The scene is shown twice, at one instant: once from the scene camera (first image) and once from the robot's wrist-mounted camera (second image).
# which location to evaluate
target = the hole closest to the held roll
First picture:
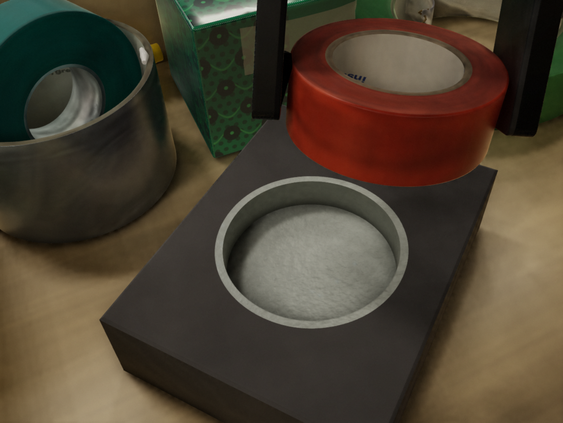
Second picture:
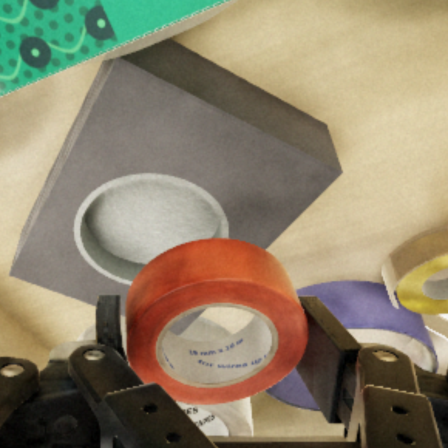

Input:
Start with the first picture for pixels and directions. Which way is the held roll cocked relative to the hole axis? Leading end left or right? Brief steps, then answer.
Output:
Leading end at (385, 126)
10 mm back along its center line: (392, 92)
If it were straight, that would be at (389, 96)
The difference has a component of 2.5 px right
At about 3.99 px/mm, that's 2.5 / 3.99 = 0.6 mm
Its rear end leans asin(0.6 / 10) = 3° that way, so its leading end points left
So: Left
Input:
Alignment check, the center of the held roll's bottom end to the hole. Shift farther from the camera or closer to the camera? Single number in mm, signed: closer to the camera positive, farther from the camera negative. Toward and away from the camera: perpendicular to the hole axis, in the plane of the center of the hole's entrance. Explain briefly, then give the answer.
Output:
The first picture: leading end at (385, 126), hole at (311, 244)
The second picture: leading end at (208, 305), hole at (150, 236)
Let g be the gap along the axis, d the offset away from the first picture's camera, and s the offset to the right in the first picture
s ≈ 19.0 mm
In the first picture it looks 31.1 mm out along the axis: 0.63 g + 0.77 d - 0.06 s = 31.1
In the second picture it looks 21.1 mm out along the axis: 0.69 g - 0.73 d + 0.06 s = 21.1
Solving: g = 39.2 mm, d = 9.8 mm
So: +9.8
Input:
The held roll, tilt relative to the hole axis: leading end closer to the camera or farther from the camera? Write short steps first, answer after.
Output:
If it were straight, the held roll would be seen about 50° from end-on
It's seen about 60° from end-on
Its rear end leans 60 - 50 = 10° farther from the camera, so its leading end points closer to the camera
So: Closer
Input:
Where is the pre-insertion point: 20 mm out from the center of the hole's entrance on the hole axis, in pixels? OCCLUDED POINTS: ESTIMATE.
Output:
(311, 199)
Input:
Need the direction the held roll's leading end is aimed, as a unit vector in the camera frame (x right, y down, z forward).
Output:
[-0.05, 0.77, 0.63]
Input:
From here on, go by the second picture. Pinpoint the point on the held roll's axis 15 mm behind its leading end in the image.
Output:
(214, 338)
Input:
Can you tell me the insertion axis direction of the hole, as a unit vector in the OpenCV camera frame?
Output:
[0.06, -0.73, 0.68]
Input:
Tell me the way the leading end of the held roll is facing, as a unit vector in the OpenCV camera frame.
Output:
[-0.01, -0.63, 0.78]
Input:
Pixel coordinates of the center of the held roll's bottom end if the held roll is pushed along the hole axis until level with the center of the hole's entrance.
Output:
(204, 223)
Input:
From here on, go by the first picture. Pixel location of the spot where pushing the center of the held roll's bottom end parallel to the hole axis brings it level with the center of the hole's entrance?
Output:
(374, 224)
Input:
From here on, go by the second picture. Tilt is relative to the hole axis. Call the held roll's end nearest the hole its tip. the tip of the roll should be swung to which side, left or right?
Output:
right
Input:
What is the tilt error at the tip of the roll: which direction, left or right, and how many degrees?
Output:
Left, 5°
